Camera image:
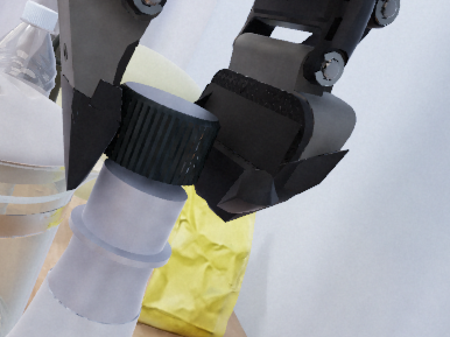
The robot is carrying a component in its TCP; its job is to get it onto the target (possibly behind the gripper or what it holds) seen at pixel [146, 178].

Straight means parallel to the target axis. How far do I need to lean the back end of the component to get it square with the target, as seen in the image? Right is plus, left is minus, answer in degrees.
3°
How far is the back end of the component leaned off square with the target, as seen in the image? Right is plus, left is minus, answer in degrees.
-3°
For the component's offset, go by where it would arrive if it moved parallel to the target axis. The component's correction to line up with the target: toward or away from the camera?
Toward
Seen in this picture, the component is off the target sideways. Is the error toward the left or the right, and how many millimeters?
Toward the left, 1 mm
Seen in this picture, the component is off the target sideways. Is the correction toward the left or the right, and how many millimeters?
Toward the right, 1 mm
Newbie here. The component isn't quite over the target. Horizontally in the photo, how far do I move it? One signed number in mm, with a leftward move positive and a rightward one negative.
-1 mm
